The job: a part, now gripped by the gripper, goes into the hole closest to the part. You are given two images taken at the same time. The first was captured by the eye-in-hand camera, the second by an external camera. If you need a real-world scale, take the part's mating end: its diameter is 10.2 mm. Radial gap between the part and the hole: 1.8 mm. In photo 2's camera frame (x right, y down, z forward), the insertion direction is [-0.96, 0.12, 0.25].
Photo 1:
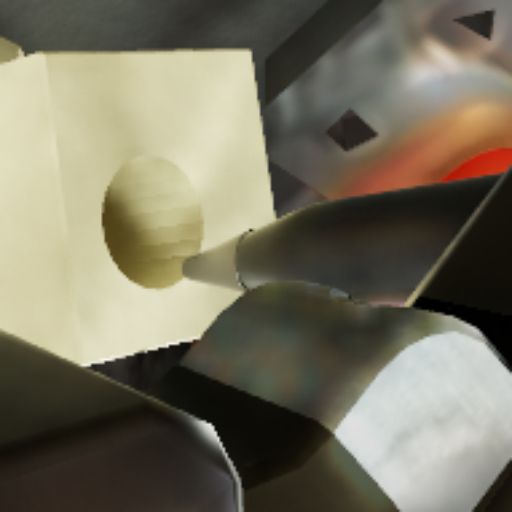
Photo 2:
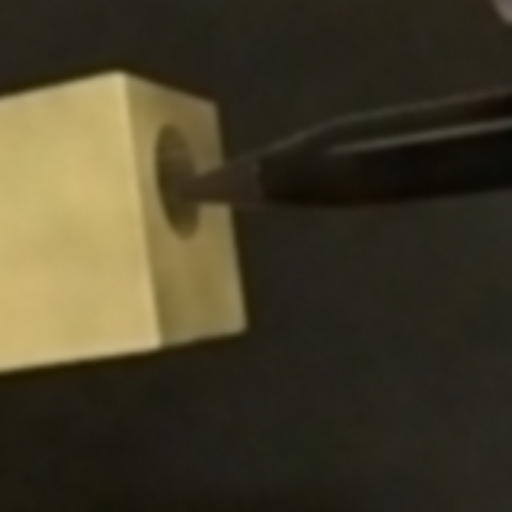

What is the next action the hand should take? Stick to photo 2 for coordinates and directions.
Move the part 1.3 mm toward the top of the picture and 5.5 mm further from the camera. Then push it straight in.
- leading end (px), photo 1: (189, 269)
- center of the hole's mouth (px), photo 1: (154, 221)
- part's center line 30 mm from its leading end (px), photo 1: (420, 245)
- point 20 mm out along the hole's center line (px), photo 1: (294, 200)
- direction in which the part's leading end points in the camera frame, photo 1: [-0.73, 0.17, 0.66]
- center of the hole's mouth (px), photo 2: (178, 182)
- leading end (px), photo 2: (181, 192)
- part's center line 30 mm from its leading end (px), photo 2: (446, 149)
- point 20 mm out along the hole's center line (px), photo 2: (344, 153)
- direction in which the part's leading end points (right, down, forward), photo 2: [-0.96, 0.12, 0.26]
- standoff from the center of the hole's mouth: 2.2 mm
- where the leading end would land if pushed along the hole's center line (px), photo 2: (163, 196)
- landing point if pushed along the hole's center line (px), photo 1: (174, 270)
